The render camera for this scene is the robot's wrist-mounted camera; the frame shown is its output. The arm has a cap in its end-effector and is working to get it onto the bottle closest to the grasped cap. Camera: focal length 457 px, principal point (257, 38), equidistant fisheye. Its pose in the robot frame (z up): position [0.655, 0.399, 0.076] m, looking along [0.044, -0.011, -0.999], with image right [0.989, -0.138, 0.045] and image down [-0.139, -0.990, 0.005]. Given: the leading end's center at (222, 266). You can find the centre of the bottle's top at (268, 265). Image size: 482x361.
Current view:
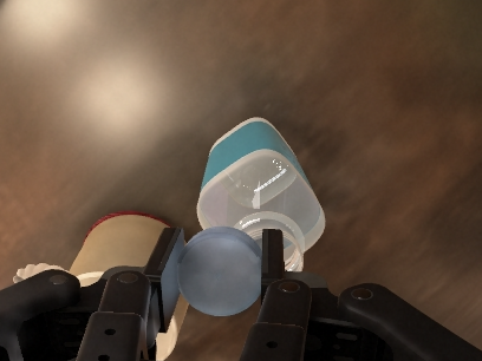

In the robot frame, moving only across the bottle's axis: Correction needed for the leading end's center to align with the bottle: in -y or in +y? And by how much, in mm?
-y, 5.1 mm
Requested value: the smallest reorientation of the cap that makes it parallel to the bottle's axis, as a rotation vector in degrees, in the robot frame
[16, 1, 0]
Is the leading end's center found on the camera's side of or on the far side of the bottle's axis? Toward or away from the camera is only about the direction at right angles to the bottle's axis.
camera's side
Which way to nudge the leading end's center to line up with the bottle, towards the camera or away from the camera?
away
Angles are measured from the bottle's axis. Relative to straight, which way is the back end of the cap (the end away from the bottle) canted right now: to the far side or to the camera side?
Camera side
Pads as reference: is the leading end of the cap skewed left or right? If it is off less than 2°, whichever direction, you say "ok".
ok
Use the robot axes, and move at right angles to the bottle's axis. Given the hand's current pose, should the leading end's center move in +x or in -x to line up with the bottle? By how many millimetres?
+x, 16.6 mm
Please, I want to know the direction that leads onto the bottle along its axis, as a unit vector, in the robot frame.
[0.00, 0.00, -1.00]
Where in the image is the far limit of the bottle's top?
(269, 294)
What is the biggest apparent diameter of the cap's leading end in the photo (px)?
85 px
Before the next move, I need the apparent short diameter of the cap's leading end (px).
78 px
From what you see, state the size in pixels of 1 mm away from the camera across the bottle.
2.2
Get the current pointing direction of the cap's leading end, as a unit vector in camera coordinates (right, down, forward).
[0.00, 0.27, 0.96]
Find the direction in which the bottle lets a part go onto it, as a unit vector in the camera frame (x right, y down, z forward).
[-0.04, -0.01, 1.00]
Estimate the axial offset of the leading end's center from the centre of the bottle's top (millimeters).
5.1 mm
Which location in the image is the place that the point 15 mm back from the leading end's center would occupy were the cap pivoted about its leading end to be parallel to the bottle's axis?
(221, 286)
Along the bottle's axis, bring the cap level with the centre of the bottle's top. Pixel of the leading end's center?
(223, 259)
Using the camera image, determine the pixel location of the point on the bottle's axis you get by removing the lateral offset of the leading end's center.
(269, 271)
